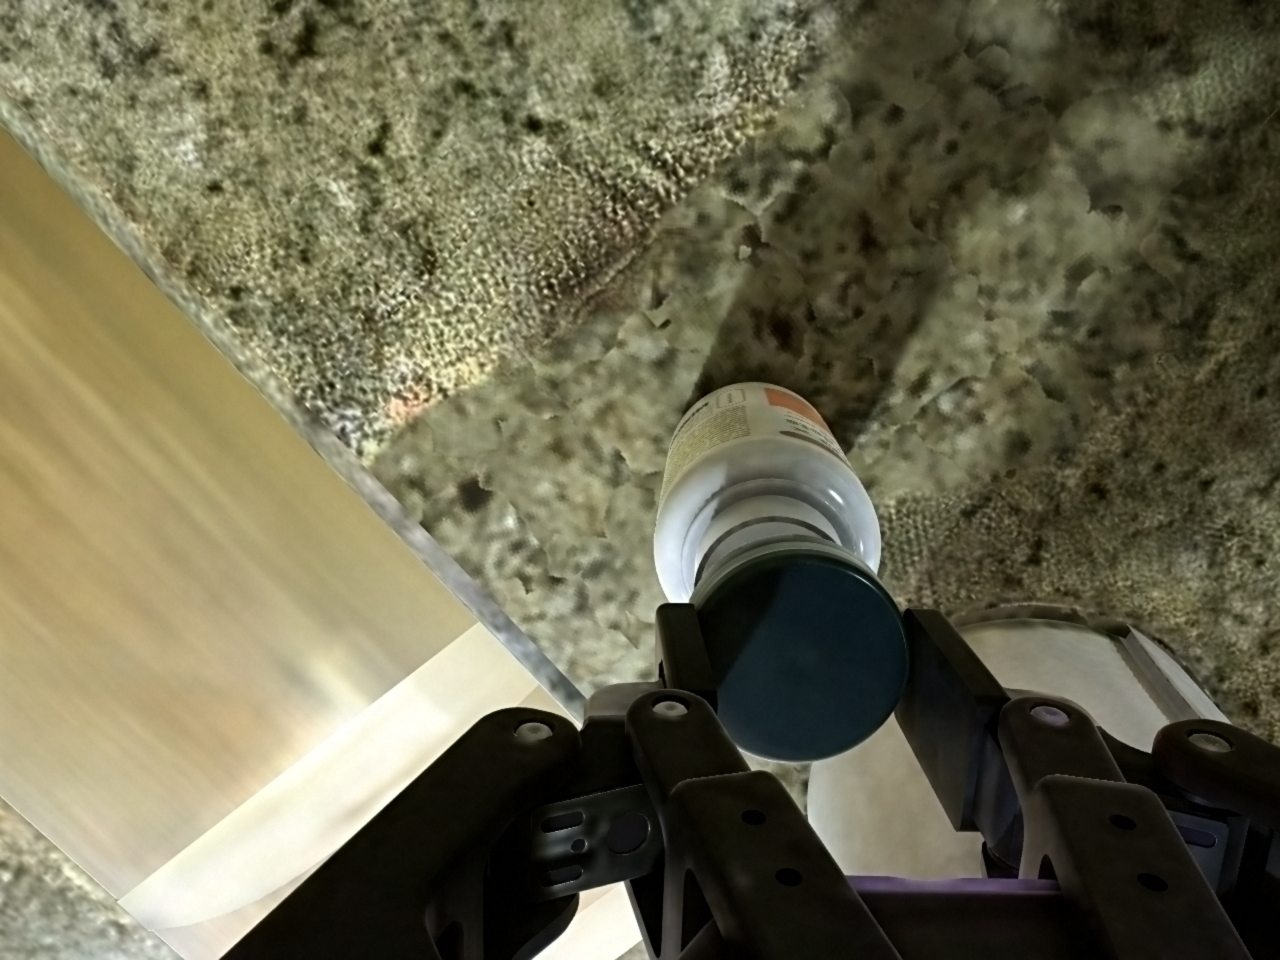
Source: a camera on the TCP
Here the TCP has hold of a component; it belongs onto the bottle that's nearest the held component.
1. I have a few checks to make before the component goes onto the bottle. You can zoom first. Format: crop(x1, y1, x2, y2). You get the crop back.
crop(610, 460, 920, 770)
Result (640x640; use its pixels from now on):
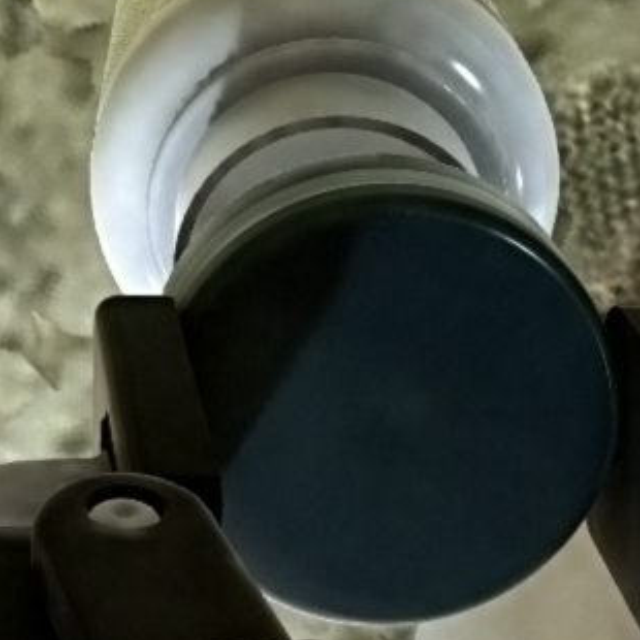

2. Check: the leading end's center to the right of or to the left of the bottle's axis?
Right

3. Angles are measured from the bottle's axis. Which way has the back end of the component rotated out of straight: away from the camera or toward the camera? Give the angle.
Toward the camera, 2°

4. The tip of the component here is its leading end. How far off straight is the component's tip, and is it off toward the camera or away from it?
2°, away from the camera

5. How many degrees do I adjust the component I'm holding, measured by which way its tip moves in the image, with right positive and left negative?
4°

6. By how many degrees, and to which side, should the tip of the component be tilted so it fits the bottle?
4° to the right

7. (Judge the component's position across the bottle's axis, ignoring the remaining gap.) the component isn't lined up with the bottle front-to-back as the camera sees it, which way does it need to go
forward, toward the camera
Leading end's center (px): [366, 360]
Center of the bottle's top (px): [338, 272]
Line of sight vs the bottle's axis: 23°
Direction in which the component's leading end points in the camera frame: [0.01, -0.23, 0.97]
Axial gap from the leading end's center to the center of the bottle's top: 9 mm
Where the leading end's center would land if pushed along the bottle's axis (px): [358, 320]
